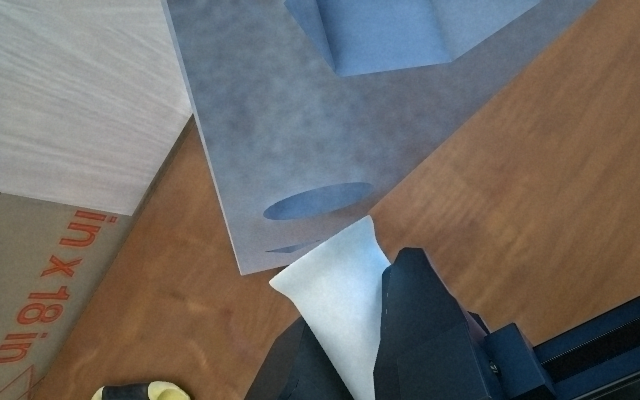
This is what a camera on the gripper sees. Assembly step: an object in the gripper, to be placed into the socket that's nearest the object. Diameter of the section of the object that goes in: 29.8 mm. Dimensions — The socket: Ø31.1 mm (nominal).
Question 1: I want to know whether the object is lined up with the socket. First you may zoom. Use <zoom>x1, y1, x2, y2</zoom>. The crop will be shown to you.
<zoom>170, 130, 440, 400</zoom>
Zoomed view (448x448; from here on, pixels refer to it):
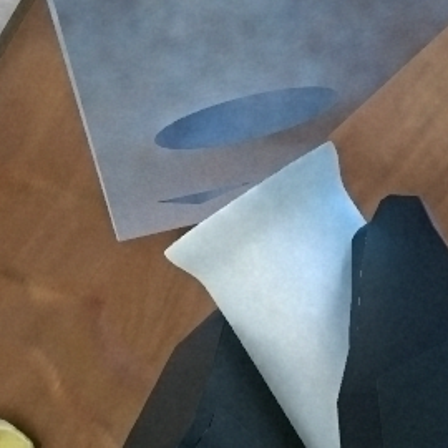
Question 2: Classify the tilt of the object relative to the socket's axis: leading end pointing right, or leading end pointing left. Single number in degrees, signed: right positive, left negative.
-20
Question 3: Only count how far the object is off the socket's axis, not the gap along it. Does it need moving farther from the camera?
Yes.
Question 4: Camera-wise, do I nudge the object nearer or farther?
farther
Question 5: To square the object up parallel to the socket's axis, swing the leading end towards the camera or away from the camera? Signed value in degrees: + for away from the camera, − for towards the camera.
4
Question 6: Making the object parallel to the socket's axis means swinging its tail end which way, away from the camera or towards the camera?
towards
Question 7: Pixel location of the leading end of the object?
[248, 196]
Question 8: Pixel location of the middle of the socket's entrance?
[247, 120]
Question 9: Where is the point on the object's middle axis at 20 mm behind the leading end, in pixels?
[323, 311]
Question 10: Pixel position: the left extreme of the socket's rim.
[155, 143]
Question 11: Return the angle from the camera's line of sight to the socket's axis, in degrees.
77°
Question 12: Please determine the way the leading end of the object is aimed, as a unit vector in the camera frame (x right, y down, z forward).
[-0.55, -0.82, 0.14]
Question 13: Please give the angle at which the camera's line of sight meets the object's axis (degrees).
87°
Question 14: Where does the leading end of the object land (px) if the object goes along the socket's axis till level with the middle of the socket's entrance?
[228, 115]
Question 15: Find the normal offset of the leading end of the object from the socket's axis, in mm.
8 mm
